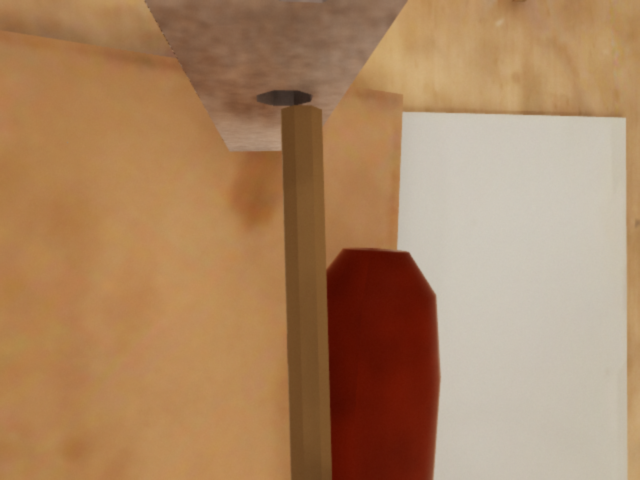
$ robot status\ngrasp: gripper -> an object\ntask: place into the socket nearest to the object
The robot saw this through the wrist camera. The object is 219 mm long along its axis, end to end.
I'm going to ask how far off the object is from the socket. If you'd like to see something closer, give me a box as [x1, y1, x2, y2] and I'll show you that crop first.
[200, 50, 390, 240]
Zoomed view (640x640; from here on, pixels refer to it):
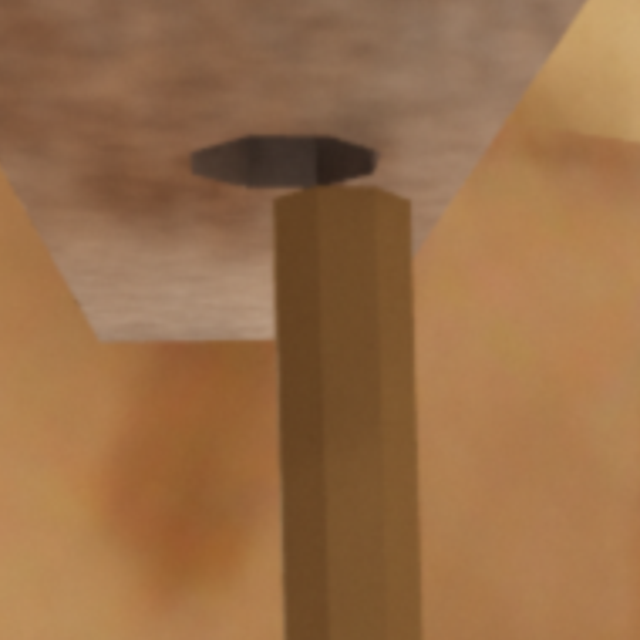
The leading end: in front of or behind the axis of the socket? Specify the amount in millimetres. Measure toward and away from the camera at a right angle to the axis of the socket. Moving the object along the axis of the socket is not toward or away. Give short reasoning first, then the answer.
Leading end at (340, 208), socket at (284, 163)
Gap along the axis ≈ 3.9 mm
Pushed straight in, it lands at (337, 144)
Its miss has a component of 17.9 px toward the viewer
Scale that way ≈ 4.39 px/mm
Offset = 17.9 / 4.39 = 4.1 mm
So: 4.1 mm in front
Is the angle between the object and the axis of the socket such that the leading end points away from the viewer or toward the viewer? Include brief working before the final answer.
If it were straight, the object would be seen about 77° from end-on
It's seen about 73° from end-on
Its back end leans 77 - 73 = 4° toward the viewer, so its leading end points away from the viewer
So: away
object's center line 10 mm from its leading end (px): (344, 366)
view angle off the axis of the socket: 75°
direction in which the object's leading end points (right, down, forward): [-0.03, -1.00, 0.00]
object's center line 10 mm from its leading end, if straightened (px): (345, 368)
